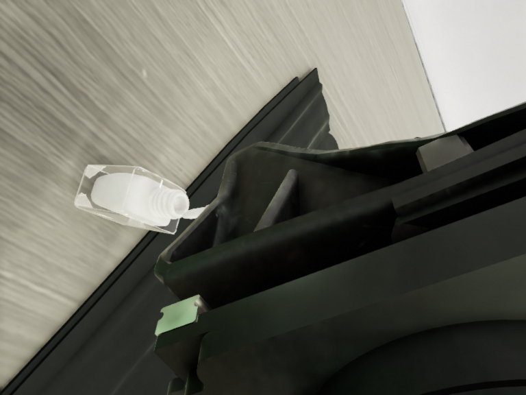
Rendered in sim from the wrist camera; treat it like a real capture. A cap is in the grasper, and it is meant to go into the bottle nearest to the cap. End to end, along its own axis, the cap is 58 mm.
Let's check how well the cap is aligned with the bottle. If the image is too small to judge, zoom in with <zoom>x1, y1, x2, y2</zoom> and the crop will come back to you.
<zoom>120, 150, 220, 250</zoom>
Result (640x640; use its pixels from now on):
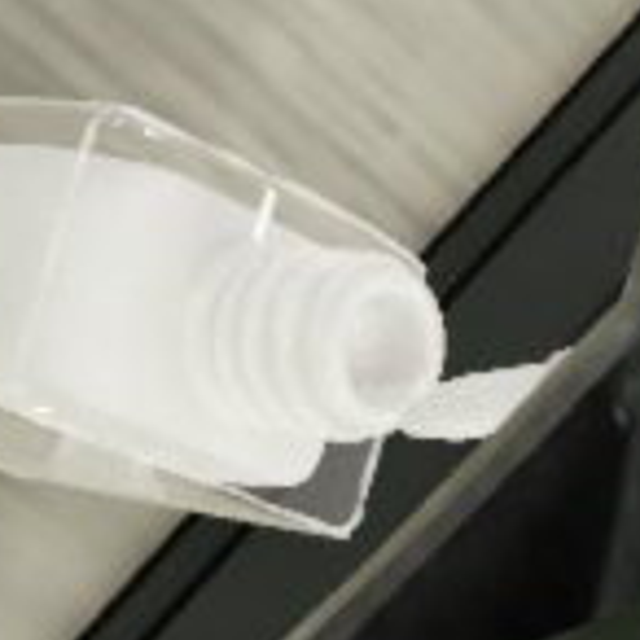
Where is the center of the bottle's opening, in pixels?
(389, 350)
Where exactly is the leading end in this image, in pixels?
(410, 419)
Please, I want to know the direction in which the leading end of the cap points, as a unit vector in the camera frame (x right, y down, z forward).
[-0.84, 0.18, 0.52]
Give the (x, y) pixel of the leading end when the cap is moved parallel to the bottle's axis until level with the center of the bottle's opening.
(359, 412)
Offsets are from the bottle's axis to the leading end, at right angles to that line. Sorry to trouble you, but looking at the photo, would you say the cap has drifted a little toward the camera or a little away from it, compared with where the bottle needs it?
toward
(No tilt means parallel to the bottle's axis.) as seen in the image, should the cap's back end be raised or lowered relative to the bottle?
it should be lowered.
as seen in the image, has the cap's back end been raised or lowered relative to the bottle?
it's been raised.
